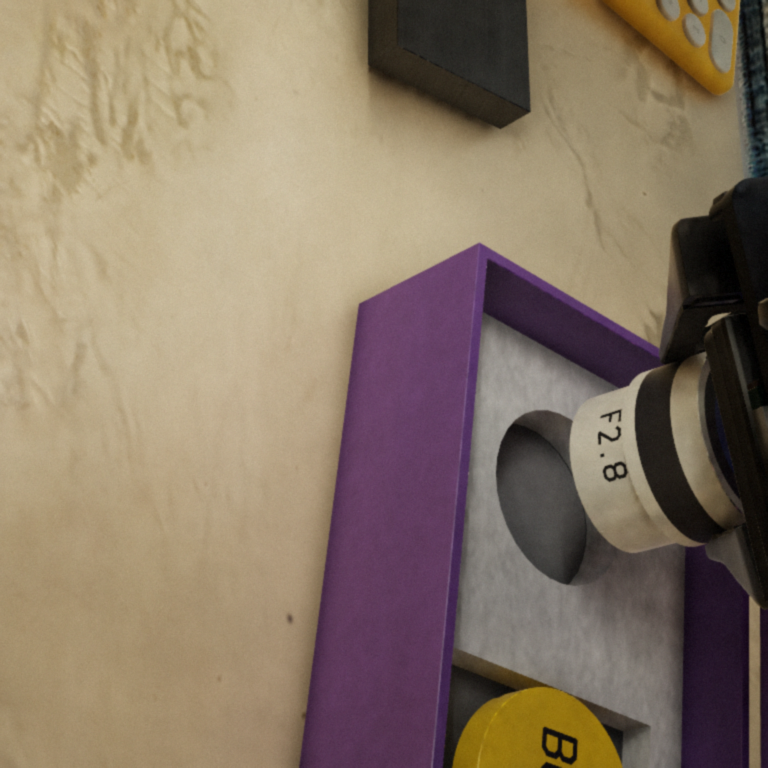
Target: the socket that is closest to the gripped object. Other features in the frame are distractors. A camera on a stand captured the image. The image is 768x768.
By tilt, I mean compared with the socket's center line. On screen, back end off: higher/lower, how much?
Lower, 2.2°
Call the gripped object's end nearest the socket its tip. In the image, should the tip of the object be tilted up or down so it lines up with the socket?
down
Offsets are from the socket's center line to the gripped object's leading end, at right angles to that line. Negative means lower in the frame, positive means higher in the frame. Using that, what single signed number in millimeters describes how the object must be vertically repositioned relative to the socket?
-1 mm
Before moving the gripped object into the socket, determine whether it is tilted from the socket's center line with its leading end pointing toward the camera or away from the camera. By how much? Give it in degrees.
6.7° toward
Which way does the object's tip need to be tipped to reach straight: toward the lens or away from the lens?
Away from the lens, by 6.7°.
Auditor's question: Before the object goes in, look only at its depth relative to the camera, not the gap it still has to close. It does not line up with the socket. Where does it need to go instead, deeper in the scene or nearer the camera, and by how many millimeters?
Deeper in the scene, 4 mm
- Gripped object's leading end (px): (616, 474)
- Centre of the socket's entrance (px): (560, 496)
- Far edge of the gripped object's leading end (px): (654, 461)
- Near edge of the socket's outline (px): (502, 516)
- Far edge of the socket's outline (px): (614, 478)
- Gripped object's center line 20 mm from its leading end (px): (671, 458)
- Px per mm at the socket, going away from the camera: 2.0
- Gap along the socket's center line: 27 mm
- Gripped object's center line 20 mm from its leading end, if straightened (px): (666, 457)
